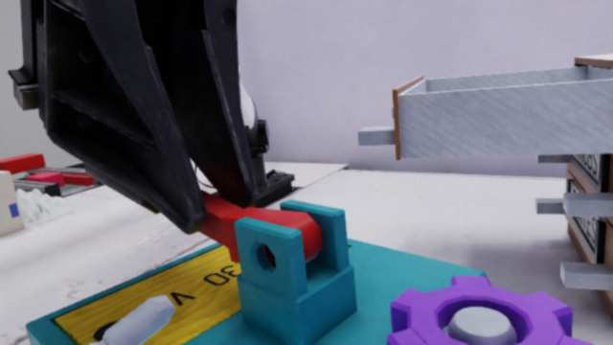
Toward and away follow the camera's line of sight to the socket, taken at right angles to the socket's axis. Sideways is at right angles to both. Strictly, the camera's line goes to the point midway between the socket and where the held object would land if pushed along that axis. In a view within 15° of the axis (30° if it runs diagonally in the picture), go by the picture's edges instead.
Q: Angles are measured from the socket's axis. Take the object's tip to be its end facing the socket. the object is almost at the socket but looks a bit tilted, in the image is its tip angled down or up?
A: its tip is angled up.
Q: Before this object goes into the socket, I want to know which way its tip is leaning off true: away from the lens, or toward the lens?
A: Toward the lens
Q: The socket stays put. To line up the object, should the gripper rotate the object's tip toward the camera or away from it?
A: Rotate the tip 20.0° away from the camera.
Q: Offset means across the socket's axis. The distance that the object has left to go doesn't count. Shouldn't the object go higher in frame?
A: No
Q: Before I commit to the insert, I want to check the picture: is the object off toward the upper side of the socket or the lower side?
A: It's off toward the upper side in the picture.
